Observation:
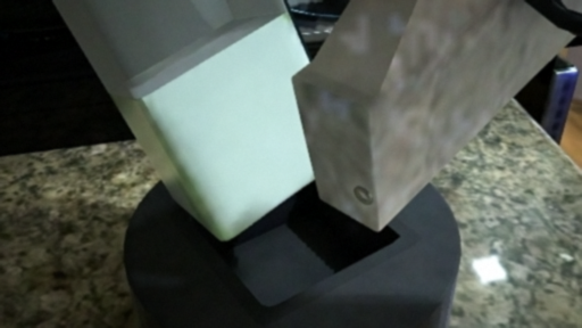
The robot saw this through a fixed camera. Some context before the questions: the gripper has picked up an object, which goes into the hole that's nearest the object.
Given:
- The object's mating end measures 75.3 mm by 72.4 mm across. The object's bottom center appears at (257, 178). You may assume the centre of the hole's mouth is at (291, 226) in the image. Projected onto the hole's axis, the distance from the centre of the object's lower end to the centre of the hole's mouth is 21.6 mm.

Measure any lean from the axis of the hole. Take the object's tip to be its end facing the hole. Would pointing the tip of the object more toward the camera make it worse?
Yes

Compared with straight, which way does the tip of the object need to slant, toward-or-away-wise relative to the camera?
Away from the camera

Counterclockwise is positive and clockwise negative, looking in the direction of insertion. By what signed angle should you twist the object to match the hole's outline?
+2.0°

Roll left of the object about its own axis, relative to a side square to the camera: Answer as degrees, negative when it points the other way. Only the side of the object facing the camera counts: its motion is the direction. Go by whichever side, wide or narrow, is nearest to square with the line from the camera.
-15.0
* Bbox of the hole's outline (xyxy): [185, 162, 403, 310]

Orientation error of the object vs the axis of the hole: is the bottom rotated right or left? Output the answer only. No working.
Right
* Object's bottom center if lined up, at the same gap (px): (291, 193)
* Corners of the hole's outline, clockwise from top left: (185, 215), (311, 162), (403, 237), (266, 310)

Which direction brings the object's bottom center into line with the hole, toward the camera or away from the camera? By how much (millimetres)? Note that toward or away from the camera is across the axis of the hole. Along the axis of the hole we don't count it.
Toward, 12.3 mm

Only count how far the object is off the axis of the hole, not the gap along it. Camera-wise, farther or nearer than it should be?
Farther
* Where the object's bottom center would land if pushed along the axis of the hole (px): (259, 211)

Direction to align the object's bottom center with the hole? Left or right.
Right

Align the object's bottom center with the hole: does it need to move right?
Yes
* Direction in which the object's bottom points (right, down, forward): [0.40, 0.80, 0.44]
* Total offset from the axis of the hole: 20.3 mm
